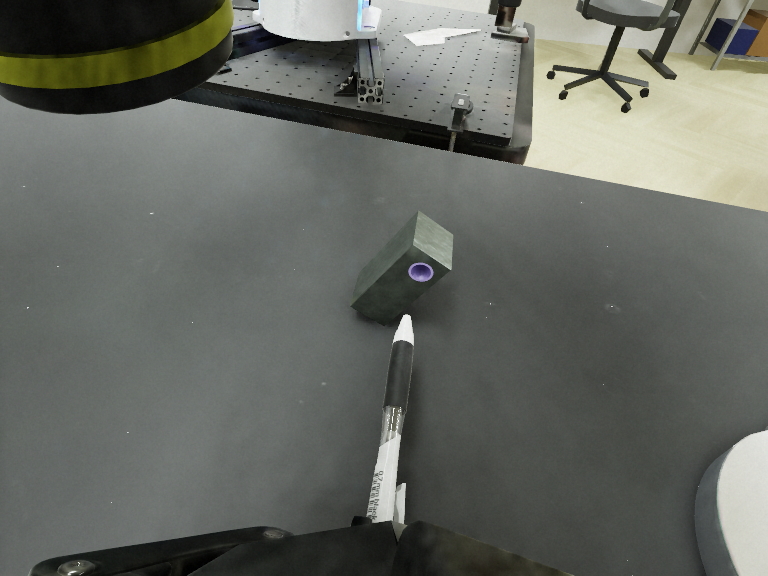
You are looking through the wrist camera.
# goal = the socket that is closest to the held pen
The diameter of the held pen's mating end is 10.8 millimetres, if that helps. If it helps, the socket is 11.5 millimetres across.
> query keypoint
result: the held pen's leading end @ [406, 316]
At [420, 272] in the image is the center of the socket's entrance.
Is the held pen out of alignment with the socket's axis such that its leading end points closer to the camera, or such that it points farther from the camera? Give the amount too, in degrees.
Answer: closer, 5°
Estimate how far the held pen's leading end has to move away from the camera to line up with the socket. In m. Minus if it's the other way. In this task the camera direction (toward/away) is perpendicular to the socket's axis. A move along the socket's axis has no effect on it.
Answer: -0.0027
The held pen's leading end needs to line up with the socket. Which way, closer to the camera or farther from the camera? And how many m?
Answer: closer, 0.0027 m
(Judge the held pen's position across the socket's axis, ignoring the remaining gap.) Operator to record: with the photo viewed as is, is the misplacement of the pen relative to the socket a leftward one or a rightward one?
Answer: Leftward
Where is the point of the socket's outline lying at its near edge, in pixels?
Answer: [422, 264]
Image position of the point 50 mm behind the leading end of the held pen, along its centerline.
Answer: [395, 404]
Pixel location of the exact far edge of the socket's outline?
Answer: [419, 279]
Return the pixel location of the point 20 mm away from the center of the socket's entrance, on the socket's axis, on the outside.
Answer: [417, 296]
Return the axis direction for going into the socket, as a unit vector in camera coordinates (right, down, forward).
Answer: [0.15, -0.68, 0.72]
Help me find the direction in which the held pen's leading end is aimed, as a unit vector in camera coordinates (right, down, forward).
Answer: [0.14, -0.74, 0.66]
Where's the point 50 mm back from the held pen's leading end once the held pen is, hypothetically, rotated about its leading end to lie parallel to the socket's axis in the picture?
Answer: [394, 399]
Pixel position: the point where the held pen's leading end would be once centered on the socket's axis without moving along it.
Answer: [415, 314]
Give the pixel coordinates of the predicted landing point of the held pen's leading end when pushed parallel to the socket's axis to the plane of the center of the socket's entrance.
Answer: [413, 274]
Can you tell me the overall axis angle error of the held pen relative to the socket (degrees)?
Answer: 5°
